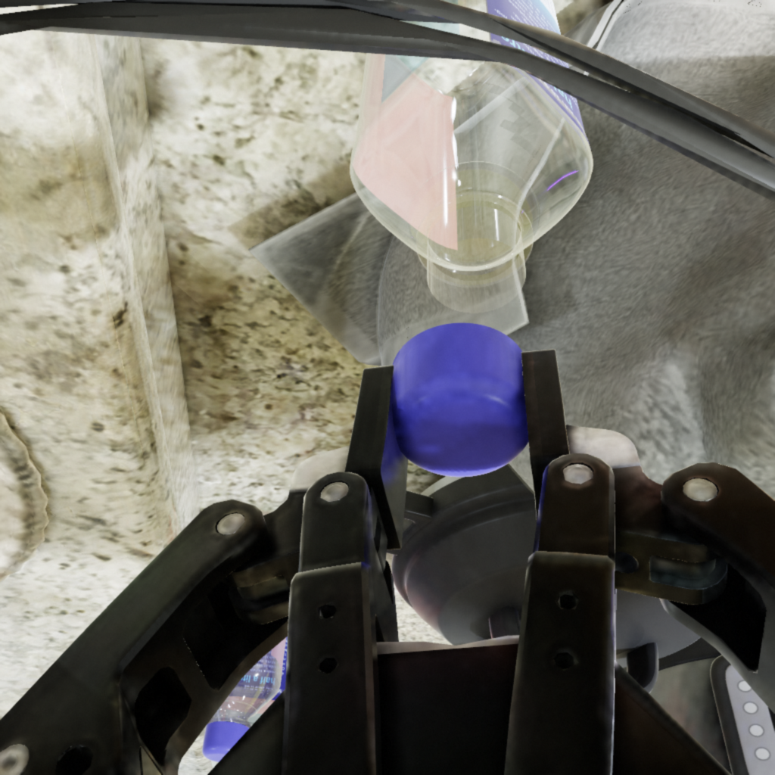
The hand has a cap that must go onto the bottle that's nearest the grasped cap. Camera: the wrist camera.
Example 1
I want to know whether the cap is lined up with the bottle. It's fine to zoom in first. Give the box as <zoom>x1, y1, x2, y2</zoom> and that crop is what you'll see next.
<zoom>310, 110, 700, 500</zoom>
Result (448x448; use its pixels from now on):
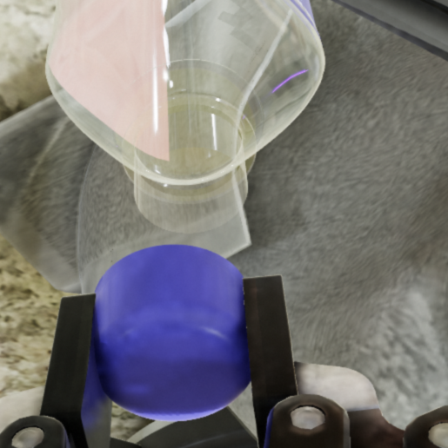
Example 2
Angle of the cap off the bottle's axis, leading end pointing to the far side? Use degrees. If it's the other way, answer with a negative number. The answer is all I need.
5
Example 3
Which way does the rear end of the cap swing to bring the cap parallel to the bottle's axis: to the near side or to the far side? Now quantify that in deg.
5° to the far side
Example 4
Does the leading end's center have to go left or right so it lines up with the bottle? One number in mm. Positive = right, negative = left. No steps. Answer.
5.0
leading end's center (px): (170, 304)
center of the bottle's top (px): (190, 192)
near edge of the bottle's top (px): (189, 146)
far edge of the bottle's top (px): (191, 233)
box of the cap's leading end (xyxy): [93, 243, 249, 357]
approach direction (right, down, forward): [0.04, -0.76, 0.65]
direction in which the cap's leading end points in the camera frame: [0.03, -0.69, 0.72]
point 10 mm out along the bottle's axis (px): (192, 222)
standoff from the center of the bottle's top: 33.7 mm
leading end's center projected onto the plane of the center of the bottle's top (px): (168, 192)
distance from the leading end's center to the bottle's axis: 5.0 mm
